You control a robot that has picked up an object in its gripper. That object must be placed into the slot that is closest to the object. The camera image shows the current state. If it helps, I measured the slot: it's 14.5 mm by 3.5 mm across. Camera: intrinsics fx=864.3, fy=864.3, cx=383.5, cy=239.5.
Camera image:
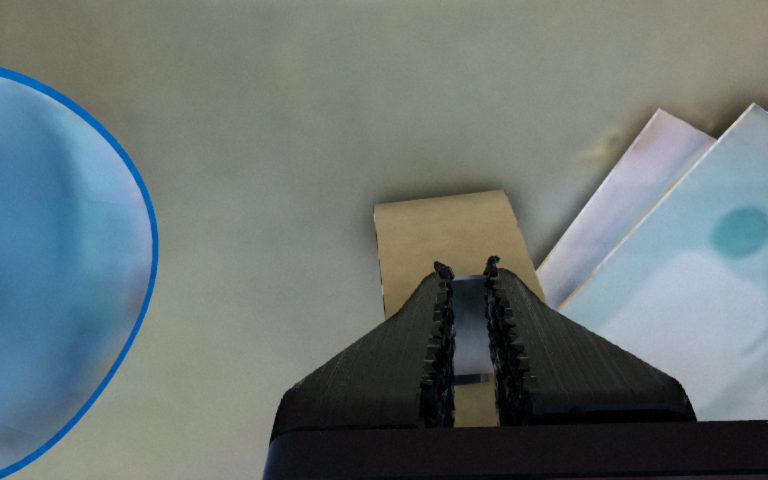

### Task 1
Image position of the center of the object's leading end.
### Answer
(473, 372)
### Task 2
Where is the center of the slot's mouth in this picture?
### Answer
(452, 380)
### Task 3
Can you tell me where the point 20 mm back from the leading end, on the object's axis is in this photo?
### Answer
(471, 313)
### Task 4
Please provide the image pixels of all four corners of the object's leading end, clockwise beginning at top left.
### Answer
(447, 371), (499, 368), (500, 372), (448, 376)
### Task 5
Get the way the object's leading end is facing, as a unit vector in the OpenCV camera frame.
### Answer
[0.10, 0.76, 0.64]
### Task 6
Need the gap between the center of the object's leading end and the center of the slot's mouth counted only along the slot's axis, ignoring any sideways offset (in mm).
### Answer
2.4
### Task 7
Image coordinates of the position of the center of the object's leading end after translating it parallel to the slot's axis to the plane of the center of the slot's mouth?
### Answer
(474, 379)
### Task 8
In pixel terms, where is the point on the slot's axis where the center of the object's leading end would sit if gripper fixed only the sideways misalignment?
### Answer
(451, 372)
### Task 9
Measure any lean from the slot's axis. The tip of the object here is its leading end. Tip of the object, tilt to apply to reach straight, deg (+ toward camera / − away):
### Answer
7°
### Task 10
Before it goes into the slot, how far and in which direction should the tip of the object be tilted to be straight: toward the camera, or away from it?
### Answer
7° toward the camera
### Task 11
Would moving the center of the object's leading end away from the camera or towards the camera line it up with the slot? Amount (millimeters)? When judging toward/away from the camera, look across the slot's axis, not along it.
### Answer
0.2 mm away
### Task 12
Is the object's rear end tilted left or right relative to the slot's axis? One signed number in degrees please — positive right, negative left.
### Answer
0
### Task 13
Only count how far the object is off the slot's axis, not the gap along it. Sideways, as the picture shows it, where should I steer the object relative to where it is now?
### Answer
Further left
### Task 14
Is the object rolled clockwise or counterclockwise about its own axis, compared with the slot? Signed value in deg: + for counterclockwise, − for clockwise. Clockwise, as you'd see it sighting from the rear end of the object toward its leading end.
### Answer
-4
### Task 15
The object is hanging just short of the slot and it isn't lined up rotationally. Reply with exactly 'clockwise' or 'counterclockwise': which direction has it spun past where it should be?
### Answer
clockwise
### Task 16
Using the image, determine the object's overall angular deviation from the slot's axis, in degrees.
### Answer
7
